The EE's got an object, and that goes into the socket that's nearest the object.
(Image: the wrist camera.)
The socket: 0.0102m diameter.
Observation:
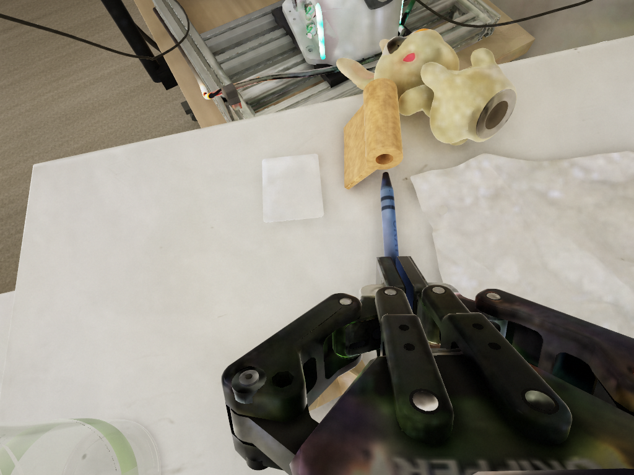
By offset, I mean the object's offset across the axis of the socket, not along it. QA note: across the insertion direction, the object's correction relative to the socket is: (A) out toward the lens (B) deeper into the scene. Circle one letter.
A

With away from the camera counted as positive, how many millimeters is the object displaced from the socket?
8.4 mm

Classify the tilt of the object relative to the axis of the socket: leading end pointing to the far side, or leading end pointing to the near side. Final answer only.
near side
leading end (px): (385, 173)
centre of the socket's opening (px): (384, 159)
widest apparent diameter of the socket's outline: 18 px
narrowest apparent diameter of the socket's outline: 10 px
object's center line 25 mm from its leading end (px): (388, 210)
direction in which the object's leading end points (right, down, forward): [0.01, -0.94, 0.33]
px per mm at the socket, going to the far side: 1.0
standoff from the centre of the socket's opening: 4.0 mm
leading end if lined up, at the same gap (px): (384, 165)
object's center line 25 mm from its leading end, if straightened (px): (387, 210)
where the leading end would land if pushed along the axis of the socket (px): (385, 167)
